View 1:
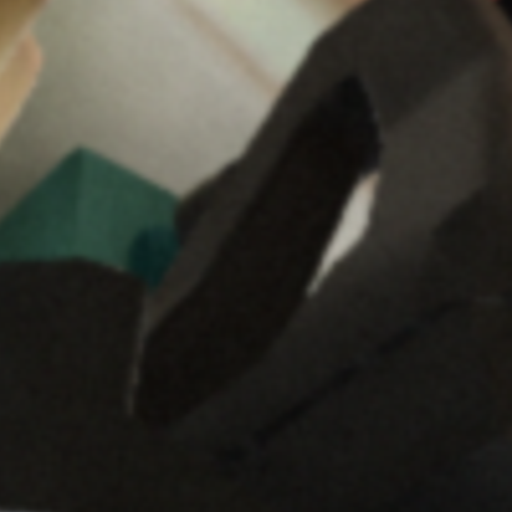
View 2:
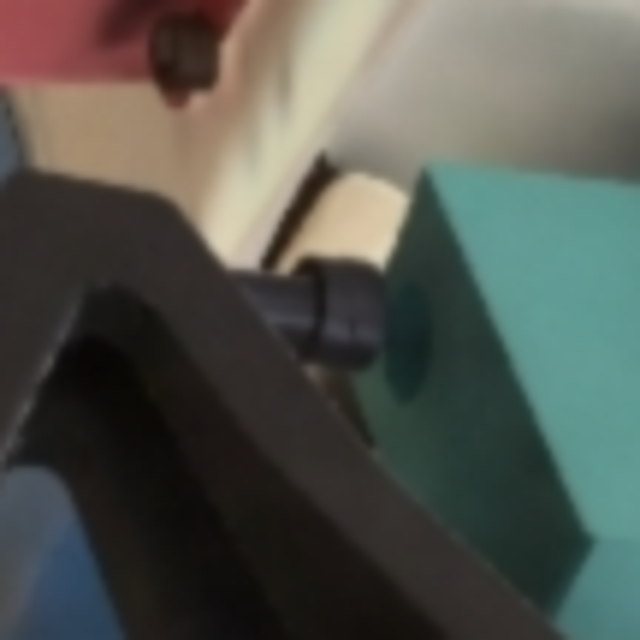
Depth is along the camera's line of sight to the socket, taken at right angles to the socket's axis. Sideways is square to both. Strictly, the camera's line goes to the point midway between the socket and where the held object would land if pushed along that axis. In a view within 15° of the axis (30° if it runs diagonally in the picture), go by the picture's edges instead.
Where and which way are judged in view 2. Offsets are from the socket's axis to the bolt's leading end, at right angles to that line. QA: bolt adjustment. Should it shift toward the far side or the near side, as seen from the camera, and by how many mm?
Near side, 0.9 mm
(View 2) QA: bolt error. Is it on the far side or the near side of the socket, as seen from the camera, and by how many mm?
Far side, 0.9 mm
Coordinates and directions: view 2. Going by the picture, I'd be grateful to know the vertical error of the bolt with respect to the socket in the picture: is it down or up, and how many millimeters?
Up, 1.9 mm
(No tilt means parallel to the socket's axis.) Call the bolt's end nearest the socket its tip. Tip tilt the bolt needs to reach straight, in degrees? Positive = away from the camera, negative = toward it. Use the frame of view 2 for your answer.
-4°
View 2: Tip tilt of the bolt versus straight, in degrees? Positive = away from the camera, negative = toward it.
+4°
